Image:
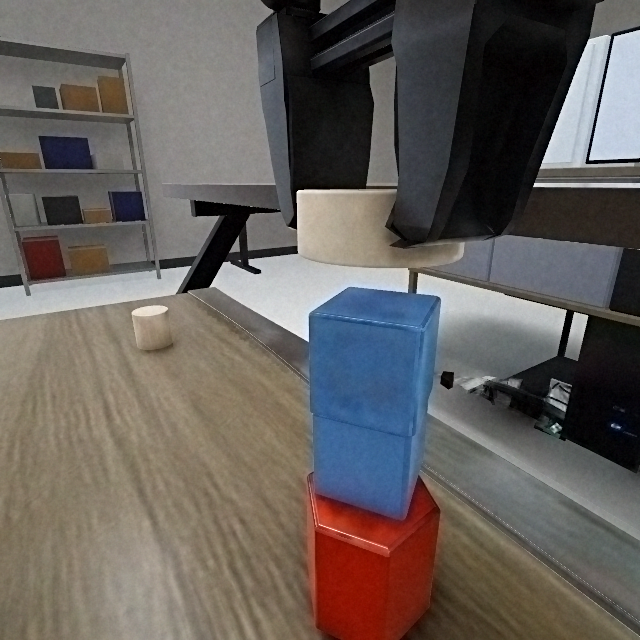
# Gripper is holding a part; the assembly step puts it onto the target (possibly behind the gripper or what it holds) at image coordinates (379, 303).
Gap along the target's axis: 0.0141 m
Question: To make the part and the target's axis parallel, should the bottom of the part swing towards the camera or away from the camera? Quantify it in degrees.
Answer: Away, 1 degree
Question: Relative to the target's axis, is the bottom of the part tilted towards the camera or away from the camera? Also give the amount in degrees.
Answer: Towards, 1 degree
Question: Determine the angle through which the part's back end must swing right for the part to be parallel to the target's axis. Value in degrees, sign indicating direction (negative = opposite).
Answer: 0
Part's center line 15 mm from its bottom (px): (380, 191)
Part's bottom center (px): (378, 253)
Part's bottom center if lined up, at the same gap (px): (381, 251)
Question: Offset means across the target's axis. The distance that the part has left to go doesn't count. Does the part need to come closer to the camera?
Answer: No.
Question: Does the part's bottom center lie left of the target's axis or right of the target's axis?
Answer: Left
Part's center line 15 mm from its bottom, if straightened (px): (380, 191)
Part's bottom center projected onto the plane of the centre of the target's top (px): (375, 306)
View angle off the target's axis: 73 degrees
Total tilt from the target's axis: 1 degree
